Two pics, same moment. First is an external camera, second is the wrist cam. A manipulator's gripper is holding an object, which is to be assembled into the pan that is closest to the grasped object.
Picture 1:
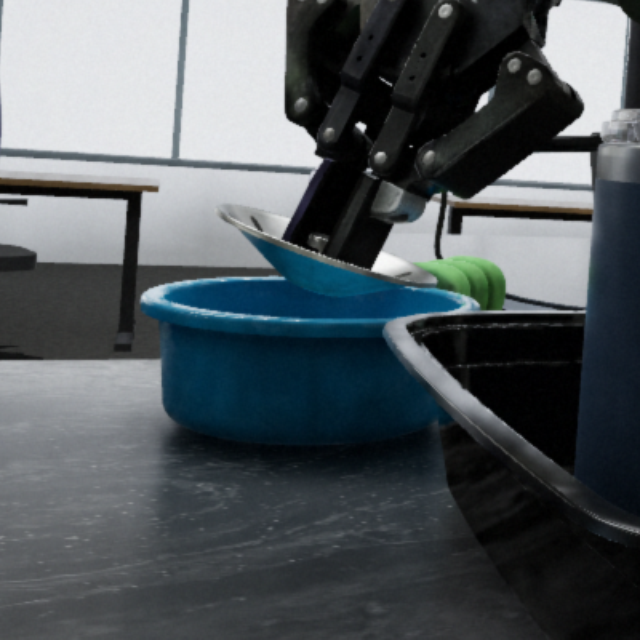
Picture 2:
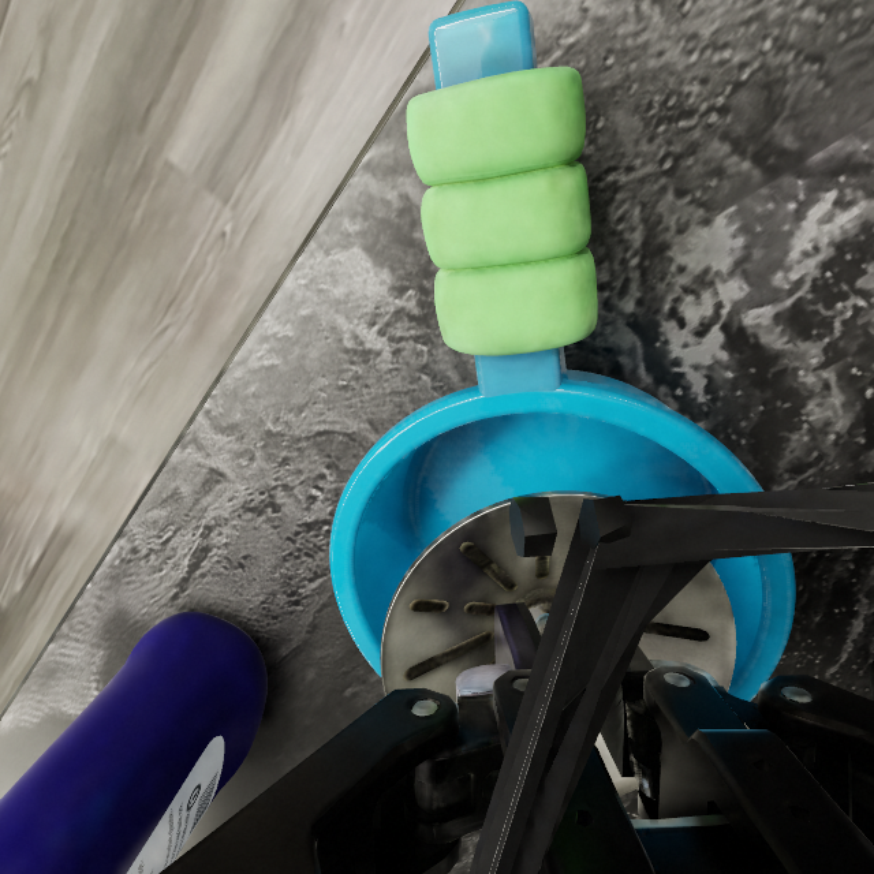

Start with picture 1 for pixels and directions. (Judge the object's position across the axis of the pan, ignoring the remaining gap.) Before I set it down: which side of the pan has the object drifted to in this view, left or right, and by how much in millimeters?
Left, 2.4 millimeters
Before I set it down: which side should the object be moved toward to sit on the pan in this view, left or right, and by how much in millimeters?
Right, 2.4 millimeters
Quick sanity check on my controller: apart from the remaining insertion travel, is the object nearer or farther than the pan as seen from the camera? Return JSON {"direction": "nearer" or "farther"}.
{"direction": "nearer"}
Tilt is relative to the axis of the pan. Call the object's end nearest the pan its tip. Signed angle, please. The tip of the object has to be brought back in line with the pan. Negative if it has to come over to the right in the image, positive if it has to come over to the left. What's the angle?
-17°
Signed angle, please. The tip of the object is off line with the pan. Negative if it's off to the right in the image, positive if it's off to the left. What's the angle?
17°
